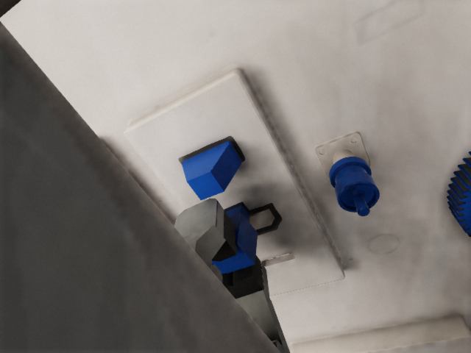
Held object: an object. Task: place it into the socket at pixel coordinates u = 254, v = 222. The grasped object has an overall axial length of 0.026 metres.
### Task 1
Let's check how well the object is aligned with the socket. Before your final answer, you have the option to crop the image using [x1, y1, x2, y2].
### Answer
[160, 140, 320, 300]
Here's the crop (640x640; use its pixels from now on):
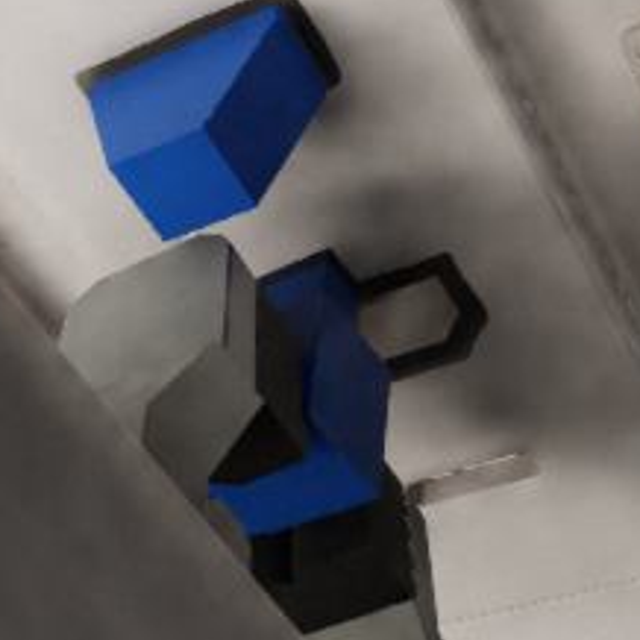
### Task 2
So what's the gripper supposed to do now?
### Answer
Tilt the object's tail end 2 deg right, pivoting on its leading end. Shift the object 10.5 mm right and 4.6 mm farther from the camera. Then guide it straight in.
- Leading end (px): [287, 298]
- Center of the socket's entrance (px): [379, 332]
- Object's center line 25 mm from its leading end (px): [252, 481]
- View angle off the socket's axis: 44 deg
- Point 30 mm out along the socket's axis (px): [369, 560]
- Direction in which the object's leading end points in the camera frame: [0.12, -0.59, 0.80]
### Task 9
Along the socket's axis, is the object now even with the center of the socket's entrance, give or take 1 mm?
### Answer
Yes
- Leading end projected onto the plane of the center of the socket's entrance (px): [287, 293]
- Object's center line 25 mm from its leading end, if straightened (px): [262, 481]
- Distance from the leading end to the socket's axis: 11.5 mm
